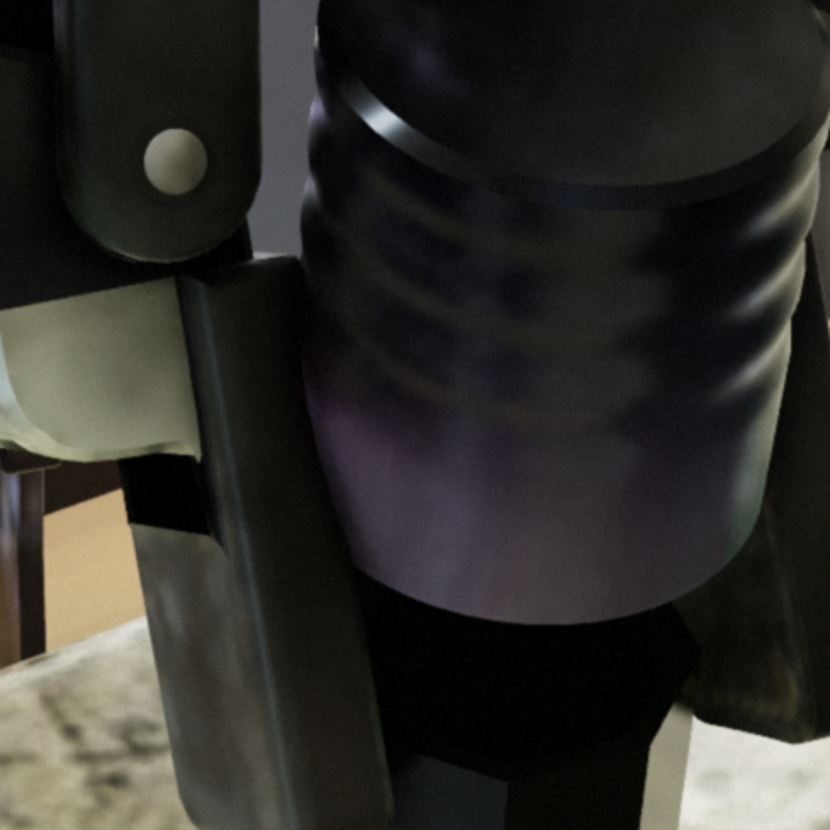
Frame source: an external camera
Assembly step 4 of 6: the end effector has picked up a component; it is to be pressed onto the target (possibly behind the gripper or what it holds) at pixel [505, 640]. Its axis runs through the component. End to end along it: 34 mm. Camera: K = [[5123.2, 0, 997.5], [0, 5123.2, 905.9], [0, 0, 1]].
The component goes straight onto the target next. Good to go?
No. Shift the component 3 mm towards the camera. Then slide it straight on.
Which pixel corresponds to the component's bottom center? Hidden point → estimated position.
(523, 457)
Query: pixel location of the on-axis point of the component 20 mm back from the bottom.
(554, 213)
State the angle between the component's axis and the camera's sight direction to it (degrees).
49
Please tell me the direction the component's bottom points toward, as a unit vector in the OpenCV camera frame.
[-0.16, 0.68, 0.71]
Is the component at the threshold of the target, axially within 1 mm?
no
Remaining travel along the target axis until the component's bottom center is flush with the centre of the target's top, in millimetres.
13 mm
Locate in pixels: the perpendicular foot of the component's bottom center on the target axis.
(520, 487)
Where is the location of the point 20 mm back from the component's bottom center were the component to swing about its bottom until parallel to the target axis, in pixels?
(547, 211)
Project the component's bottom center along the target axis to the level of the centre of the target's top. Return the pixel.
(507, 610)
